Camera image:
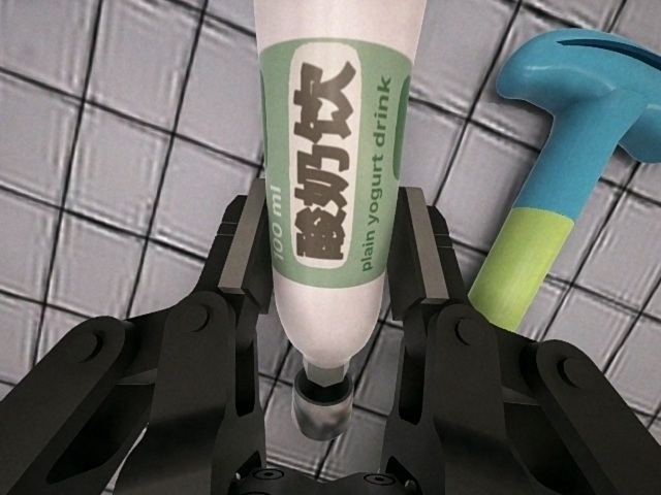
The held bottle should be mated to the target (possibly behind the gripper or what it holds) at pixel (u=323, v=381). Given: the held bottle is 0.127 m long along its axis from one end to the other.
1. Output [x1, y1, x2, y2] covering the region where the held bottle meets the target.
[210, 200, 450, 440]
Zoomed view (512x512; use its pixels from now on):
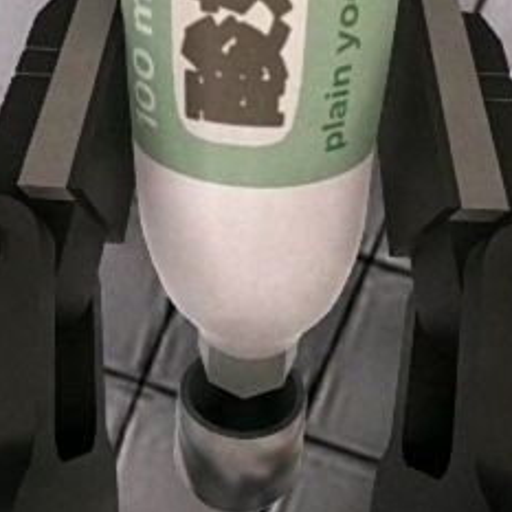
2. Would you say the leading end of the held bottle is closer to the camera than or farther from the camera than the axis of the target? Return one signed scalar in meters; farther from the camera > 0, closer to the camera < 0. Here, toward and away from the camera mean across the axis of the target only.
0.0057
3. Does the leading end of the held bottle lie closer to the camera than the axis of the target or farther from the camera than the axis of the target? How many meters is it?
Farther, 0.0057 m
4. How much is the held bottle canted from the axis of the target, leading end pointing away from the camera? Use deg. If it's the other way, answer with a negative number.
17
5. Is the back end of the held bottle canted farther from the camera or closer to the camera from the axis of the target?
Closer
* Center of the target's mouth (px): (242, 387)
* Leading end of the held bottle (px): (247, 351)
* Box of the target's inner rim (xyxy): [187, 351, 297, 432]
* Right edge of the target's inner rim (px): (298, 391)
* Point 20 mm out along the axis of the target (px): (248, 292)
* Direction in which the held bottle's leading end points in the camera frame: [-0.04, 0.91, 0.42]
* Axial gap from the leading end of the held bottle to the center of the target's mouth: 0.0038 m
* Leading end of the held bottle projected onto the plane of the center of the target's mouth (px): (246, 367)
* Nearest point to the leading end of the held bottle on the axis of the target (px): (243, 370)
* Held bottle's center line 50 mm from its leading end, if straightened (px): (261, 112)
